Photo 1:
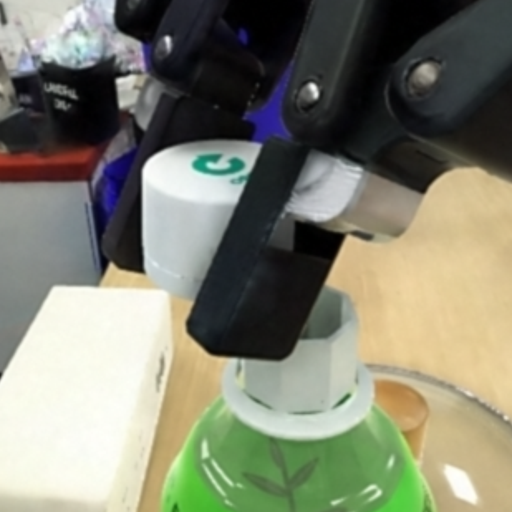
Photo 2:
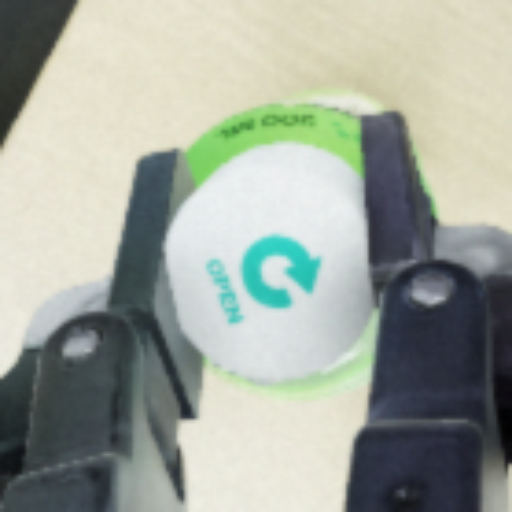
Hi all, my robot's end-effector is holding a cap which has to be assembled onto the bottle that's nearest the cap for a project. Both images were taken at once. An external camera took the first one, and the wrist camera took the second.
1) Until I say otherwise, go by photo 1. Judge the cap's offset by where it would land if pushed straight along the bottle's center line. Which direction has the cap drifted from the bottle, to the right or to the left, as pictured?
It has drifted to the left.
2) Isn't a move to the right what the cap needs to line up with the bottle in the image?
Yes
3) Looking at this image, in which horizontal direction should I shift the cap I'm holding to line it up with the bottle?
To the right.
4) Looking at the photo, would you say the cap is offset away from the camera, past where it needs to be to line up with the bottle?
No
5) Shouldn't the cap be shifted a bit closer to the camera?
No
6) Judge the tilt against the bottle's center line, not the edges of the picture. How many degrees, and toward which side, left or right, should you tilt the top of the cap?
3.2 degrees, left
